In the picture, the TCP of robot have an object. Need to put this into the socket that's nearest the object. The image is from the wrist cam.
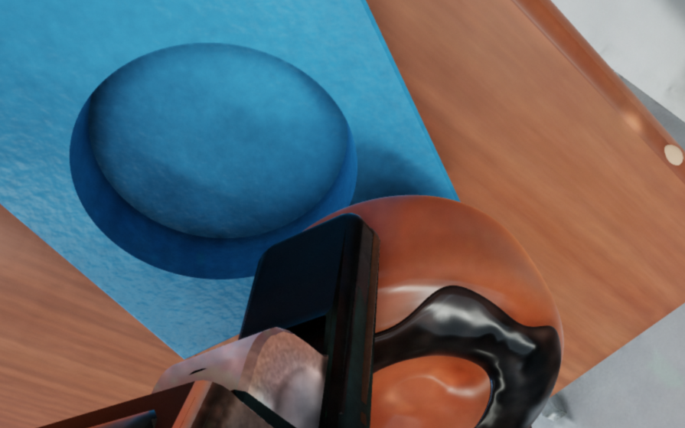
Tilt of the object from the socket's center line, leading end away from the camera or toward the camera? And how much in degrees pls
away, 2 degrees
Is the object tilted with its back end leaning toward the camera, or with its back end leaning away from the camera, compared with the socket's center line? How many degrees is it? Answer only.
toward, 2 degrees
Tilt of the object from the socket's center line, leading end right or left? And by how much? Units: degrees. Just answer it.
right, 1 degree
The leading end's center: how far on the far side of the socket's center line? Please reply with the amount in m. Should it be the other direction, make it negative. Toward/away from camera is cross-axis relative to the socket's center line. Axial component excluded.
+0.0216
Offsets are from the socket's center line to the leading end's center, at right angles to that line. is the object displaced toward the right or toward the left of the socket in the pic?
toward the right
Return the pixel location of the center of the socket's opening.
[221, 177]
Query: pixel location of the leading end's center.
[392, 303]
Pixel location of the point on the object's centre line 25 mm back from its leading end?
[418, 403]
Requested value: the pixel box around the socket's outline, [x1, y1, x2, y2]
[69, 42, 356, 279]
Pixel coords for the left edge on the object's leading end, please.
[257, 321]
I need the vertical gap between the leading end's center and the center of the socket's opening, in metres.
0.0244 m
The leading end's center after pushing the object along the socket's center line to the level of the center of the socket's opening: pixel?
[372, 232]
